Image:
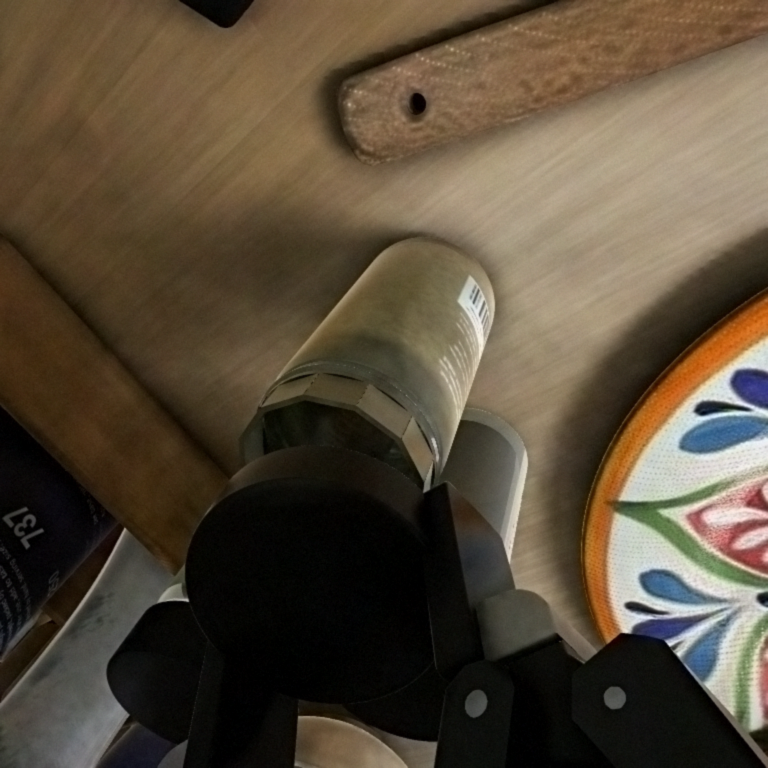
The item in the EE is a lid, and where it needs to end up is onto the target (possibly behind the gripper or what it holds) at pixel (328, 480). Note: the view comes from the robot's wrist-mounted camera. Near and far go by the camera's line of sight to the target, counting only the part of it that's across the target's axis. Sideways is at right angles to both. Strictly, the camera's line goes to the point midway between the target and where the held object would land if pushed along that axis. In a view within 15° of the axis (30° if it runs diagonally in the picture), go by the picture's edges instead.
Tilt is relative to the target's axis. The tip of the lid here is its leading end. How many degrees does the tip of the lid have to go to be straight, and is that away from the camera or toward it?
12°, toward the camera
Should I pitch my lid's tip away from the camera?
No.
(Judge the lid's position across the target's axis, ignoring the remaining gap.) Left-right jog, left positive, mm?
7.9 mm
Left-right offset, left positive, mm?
-7.9 mm
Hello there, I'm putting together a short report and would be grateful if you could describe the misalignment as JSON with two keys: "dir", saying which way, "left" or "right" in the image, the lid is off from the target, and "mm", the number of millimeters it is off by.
{"dir": "right", "mm": 7.9}
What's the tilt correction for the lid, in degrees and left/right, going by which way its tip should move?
3° right
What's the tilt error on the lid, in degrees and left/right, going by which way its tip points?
3° left
